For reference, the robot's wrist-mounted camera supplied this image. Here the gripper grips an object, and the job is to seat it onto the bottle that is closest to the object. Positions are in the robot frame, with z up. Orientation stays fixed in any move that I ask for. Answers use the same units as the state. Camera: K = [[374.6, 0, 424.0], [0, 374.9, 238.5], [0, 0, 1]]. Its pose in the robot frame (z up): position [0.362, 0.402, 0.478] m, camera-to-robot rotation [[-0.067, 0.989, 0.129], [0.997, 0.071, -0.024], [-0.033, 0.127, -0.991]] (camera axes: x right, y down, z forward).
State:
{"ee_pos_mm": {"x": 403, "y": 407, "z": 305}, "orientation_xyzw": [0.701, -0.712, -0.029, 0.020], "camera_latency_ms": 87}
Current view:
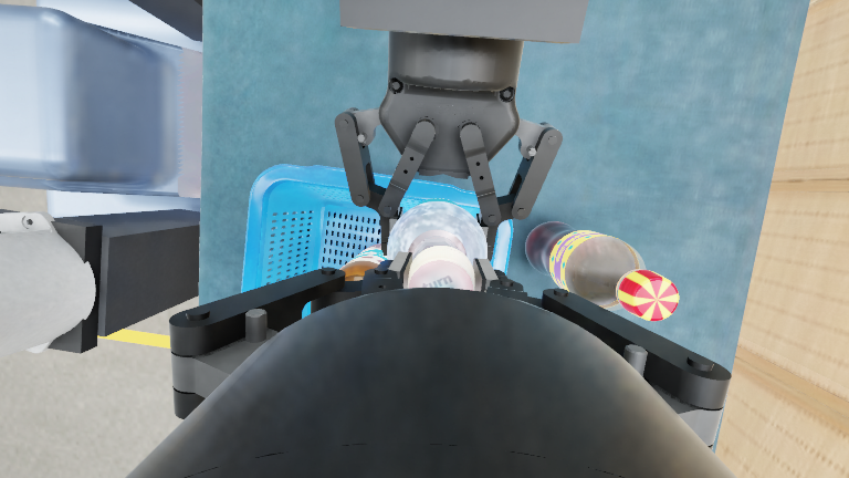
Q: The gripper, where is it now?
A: {"x": 403, "y": 407, "z": 305}

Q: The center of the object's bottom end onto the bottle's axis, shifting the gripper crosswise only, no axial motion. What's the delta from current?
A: {"x": -4, "y": -3, "z": 0}

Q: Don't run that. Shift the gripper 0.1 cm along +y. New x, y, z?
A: {"x": 403, "y": 408, "z": 305}
